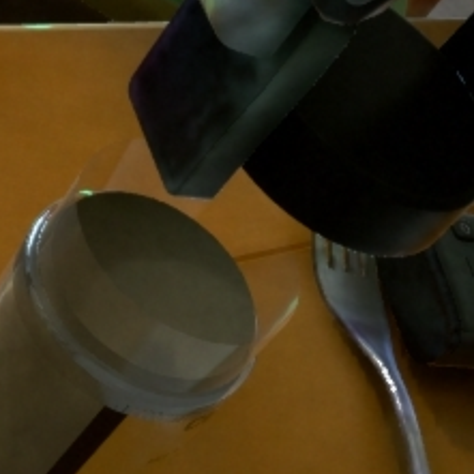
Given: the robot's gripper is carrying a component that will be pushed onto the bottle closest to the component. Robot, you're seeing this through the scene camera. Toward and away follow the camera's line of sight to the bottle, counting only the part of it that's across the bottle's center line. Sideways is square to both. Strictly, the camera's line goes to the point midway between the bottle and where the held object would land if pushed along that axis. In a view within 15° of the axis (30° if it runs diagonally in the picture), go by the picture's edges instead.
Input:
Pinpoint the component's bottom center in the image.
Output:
[331, 138]
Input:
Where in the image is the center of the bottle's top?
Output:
[157, 282]
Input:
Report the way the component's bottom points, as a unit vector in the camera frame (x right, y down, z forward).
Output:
[-0.54, 0.50, 0.68]
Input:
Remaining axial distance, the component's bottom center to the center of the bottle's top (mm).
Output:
32.0 mm
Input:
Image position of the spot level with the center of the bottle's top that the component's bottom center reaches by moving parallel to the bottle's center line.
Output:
[228, 259]
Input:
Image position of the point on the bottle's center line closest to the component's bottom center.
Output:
[259, 155]
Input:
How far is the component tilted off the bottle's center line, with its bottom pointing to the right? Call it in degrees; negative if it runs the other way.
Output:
-1
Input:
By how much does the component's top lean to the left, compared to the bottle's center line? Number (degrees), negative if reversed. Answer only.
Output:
-1
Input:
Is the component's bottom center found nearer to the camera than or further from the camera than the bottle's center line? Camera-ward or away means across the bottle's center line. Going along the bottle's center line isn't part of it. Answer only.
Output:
Further
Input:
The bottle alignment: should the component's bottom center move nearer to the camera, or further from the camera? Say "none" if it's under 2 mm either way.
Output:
Nearer
